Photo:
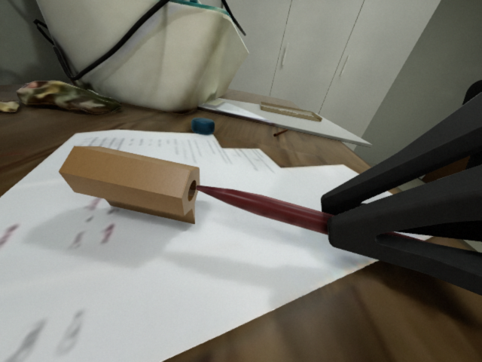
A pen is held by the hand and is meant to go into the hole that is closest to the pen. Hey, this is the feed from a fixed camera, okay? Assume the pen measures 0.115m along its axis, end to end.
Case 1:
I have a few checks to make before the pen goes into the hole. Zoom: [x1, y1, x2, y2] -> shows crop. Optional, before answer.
[170, 130, 280, 240]
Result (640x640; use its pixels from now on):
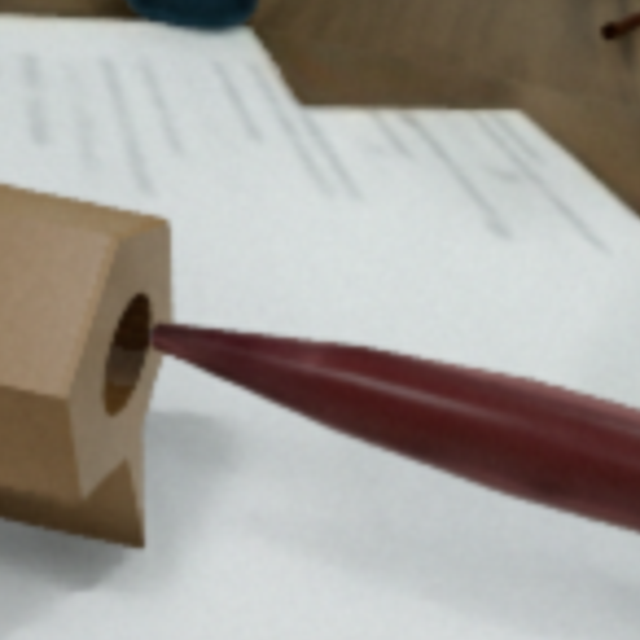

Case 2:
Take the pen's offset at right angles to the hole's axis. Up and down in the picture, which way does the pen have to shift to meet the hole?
Down

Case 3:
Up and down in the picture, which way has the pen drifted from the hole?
Up

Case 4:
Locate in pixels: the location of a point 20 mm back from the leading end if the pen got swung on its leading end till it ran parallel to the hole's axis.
[401, 386]

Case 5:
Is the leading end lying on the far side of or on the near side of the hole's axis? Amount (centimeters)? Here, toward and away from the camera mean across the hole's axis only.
Near side, 0.46 cm

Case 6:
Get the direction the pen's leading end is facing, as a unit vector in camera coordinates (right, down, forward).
[-0.96, -0.27, 0.01]

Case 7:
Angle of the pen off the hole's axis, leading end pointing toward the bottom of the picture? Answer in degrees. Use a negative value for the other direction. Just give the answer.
-3.5

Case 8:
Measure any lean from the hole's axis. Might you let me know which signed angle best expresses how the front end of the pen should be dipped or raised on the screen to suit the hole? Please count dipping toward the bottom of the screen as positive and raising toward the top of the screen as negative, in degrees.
+3.5°

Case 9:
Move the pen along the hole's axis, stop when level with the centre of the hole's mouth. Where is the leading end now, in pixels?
[117, 325]

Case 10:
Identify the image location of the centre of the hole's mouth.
[128, 354]

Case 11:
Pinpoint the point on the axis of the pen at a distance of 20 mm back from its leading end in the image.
[397, 402]

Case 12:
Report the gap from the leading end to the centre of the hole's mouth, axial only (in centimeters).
0.25 cm

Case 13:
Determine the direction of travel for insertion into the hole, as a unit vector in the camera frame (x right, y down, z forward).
[-0.98, -0.21, 0.02]
